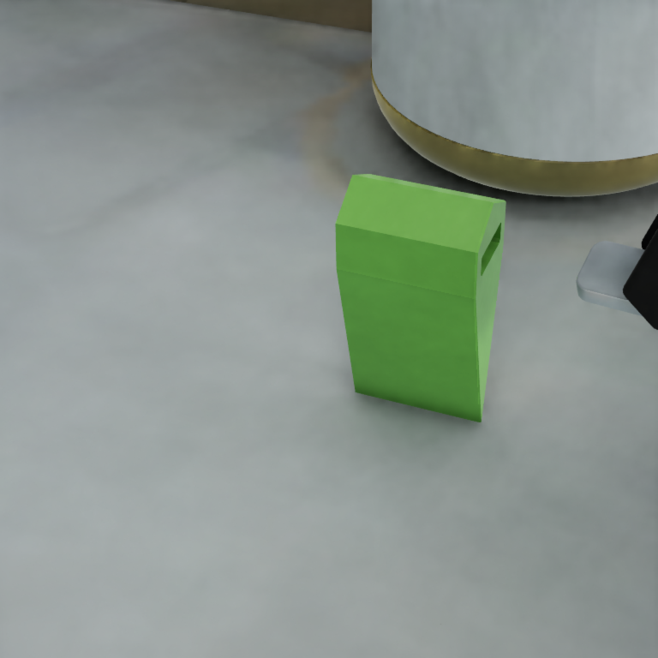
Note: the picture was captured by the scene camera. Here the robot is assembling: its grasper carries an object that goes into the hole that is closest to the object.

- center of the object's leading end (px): (584, 268)
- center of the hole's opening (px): (491, 249)
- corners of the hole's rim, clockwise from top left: (501, 221), (500, 241), (480, 277), (481, 257)
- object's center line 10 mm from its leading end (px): (620, 277)
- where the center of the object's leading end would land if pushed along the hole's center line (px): (491, 248)

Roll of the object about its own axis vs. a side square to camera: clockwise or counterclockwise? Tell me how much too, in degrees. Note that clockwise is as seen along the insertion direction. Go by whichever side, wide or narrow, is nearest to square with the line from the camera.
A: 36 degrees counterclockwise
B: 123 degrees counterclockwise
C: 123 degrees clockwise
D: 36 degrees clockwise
D

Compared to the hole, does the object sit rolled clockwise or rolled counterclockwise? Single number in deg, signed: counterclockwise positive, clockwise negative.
17

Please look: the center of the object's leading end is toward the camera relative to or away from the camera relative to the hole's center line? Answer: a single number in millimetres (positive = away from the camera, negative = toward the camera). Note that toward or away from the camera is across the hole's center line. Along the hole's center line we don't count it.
-0.2

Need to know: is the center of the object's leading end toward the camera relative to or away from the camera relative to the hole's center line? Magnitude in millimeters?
0.2 mm toward

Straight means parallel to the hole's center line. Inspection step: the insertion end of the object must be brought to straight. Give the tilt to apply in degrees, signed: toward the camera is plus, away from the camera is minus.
8°

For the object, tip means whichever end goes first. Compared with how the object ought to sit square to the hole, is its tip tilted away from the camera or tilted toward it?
Away from the camera

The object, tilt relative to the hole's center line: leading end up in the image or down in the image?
up
